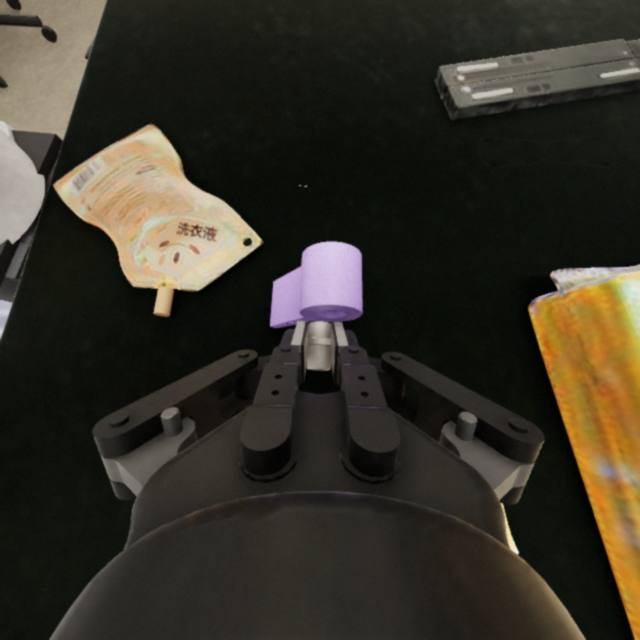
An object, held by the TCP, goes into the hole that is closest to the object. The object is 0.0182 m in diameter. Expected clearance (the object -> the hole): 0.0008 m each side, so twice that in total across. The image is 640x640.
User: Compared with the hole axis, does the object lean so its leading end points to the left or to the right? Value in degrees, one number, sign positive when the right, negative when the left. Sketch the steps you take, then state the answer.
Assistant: Leading end at (320, 323)
20 mm back along its center line: (319, 354)
If it were straight, that would be at (319, 354)
The difference has a component of 0.1 px to the left
At about 1.56 px/mm, that's 0.1 / 1.56 = 0.1 mm
Its back end leans asin(0.1 / 20) = 0° that way
Answer: 0
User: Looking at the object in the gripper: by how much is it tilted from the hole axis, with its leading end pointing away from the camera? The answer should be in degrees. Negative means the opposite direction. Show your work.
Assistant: If it were straight, the object would be seen about 77° from end-on
It's seen about 76° from end-on
Its back end leans 77 - 76 = 1° nearer to the camera, so its leading end points further from the camera
Answer: +1
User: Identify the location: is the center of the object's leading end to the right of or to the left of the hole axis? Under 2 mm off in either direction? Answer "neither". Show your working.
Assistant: Leading end at (320, 323), hole at (330, 314)
Gap along the axis ≈ 6.2 mm
Pushed straight in, it lands at (320, 314)
Its miss has a component of 10.1 px to the left
Scale that way ≈ 1.51 px/mm
Offset = 10.1 / 1.51 = 6.7 mm
Answer: left
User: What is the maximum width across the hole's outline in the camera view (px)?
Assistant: 30
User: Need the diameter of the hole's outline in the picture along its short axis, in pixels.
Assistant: 8
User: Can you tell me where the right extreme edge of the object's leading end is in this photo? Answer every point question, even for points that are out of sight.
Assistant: (331, 324)
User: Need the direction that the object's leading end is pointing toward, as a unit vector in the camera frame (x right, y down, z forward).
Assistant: [0.03, -0.96, 0.26]
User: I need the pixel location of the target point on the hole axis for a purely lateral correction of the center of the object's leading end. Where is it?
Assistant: (330, 323)
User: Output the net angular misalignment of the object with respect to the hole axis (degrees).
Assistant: 1
